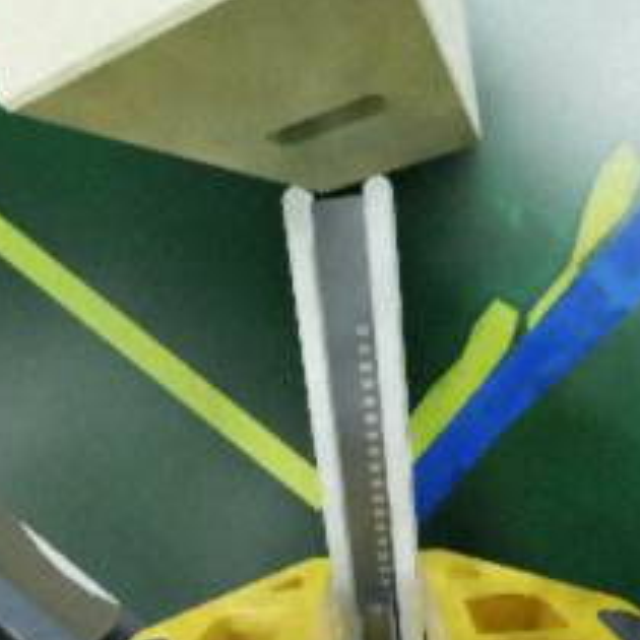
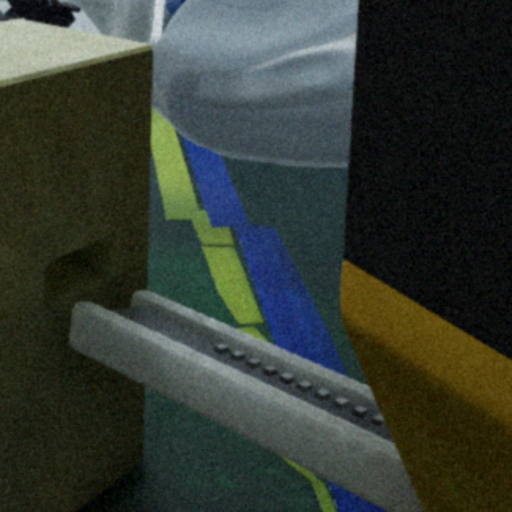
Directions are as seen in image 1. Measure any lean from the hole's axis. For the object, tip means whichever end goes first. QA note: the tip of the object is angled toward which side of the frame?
Right
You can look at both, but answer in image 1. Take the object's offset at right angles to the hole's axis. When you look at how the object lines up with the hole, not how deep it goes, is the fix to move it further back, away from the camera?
No
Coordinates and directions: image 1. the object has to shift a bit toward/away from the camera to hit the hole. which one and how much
toward, 5 mm
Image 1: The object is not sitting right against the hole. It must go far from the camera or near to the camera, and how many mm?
Near to the camera, by 5 mm.
